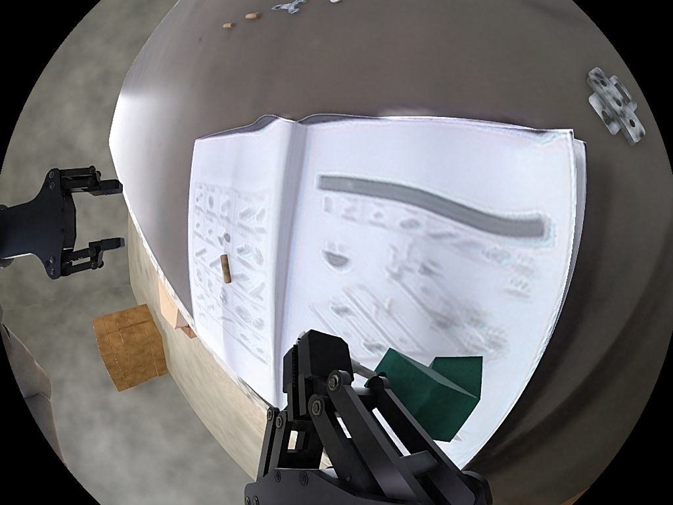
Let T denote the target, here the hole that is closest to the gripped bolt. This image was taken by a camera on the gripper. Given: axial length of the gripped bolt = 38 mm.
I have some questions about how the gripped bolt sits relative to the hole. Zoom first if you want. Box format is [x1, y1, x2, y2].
[330, 340, 430, 440]
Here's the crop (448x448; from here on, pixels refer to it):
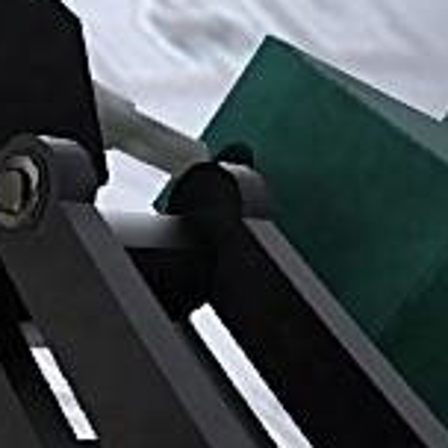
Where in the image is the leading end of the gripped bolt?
(193,161)
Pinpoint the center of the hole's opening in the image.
(228,174)
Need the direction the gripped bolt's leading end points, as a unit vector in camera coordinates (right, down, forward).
[0.81, 0.57, 0.18]
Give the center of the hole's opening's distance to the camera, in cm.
11.7 cm
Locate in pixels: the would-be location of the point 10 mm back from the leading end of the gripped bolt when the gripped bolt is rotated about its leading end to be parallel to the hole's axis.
(115,126)
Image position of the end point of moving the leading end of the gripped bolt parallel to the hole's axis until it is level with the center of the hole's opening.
(240,181)
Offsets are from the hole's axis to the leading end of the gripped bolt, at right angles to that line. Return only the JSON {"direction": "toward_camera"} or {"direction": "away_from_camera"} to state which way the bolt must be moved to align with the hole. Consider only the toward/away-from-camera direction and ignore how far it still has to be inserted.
{"direction": "away_from_camera"}
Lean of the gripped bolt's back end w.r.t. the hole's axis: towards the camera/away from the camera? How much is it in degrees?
away, 1 deg
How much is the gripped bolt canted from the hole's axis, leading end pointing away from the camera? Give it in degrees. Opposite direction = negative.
-1
